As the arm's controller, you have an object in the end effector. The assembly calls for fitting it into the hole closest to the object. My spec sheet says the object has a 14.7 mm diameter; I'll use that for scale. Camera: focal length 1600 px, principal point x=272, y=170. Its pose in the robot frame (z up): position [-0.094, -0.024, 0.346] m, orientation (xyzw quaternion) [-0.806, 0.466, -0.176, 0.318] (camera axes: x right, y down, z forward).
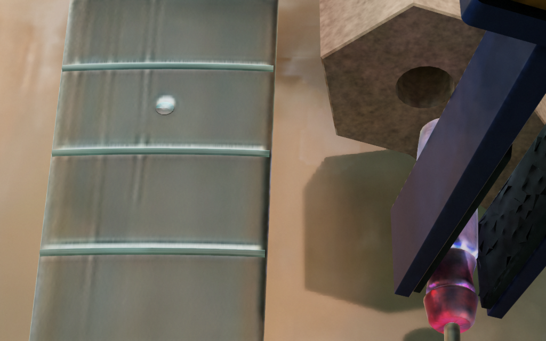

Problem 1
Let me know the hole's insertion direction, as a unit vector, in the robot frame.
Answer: [0.87, 0.50, 0.00]
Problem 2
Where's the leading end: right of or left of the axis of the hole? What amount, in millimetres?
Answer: Right, 4.1 mm
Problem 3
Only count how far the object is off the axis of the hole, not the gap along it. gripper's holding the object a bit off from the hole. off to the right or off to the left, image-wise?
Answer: to the right
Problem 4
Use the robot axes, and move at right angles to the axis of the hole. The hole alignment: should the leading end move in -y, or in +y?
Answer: +y
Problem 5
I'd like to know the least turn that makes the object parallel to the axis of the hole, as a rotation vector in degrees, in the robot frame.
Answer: [-4, 7, 1]
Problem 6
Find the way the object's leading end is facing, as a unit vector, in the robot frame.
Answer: [0.87, 0.47, 0.14]
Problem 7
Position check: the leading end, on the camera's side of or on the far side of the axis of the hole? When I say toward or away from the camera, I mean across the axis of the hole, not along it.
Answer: Camera's side
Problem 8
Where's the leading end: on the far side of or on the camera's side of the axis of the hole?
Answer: Camera's side
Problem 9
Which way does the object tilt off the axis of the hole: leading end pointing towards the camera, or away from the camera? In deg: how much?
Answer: Towards, 7.7°
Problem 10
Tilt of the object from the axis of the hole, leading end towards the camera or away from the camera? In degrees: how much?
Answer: Towards, 7.7°
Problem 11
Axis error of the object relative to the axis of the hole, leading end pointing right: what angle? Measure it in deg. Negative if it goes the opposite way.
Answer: 2.4
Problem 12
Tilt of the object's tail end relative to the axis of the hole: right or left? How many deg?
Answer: Left, 2.4°
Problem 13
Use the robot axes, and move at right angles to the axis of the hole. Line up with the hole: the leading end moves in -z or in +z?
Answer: -z
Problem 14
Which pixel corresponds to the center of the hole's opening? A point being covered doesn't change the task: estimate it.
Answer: x=424, y=87
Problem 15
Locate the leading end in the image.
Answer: x=444, y=129
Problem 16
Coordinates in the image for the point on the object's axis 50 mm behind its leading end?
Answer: x=450, y=300
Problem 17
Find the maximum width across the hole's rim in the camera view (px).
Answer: 59 px
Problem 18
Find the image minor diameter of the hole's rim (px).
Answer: 41 px
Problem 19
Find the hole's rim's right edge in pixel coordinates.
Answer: x=454, y=84
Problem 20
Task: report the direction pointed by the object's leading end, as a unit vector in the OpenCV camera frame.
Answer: [0.03, -0.82, 0.57]
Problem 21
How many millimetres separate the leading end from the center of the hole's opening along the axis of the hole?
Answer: 18.6 mm
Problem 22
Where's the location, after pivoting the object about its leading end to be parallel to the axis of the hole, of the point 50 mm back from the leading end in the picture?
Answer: x=458, y=283
